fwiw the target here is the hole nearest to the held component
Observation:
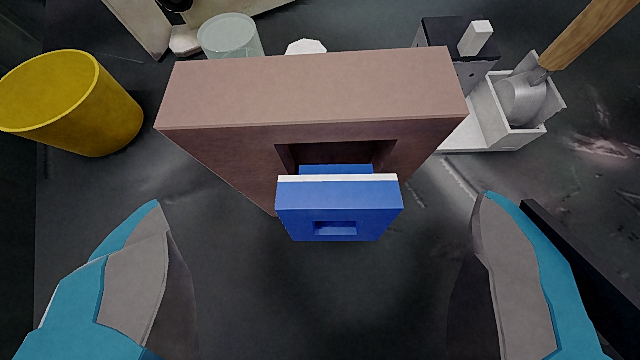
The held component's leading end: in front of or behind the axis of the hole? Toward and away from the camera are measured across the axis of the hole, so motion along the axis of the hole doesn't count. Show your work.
Leading end at (334, 182), hole at (334, 167)
Gap along the axis ≈ 4.3 mm
Pushed straight in, it lands at (334, 174)
Its miss has a component of 6.1 px away from the viewer
Scale that way ≈ 0.85 px/mm
Offset = 6.1 / 0.85 = 7.2 mm
Answer: behind

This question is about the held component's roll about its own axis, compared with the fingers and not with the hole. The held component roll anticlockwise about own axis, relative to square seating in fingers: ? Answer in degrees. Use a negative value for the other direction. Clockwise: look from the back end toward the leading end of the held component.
-1

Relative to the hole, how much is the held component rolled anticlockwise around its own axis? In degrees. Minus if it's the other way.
-1

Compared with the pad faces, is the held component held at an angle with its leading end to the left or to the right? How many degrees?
0 degrees

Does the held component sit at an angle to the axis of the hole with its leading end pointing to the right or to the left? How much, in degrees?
0 degrees

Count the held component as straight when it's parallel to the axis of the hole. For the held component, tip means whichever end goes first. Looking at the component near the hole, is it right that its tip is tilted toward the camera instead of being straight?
No
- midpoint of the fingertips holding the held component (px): (335, 219)
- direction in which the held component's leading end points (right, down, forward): [0.00, -0.86, 0.50]
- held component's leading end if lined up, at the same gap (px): (334, 176)
